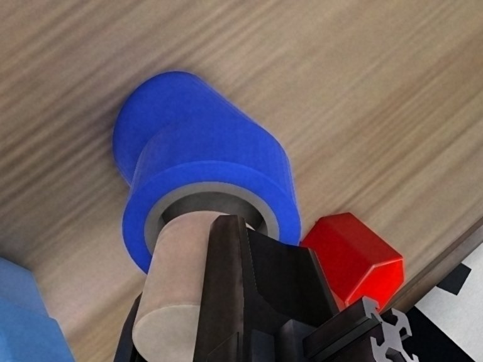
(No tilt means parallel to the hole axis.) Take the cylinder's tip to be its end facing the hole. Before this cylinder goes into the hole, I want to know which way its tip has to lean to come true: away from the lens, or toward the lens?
Away from the lens
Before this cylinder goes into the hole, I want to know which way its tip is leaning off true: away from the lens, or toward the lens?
Toward the lens
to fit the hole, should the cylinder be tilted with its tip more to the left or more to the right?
left
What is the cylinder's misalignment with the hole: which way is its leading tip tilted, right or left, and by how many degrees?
Right, 5 degrees
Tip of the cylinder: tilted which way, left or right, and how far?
5° to the right
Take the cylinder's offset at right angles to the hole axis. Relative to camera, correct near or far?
Far
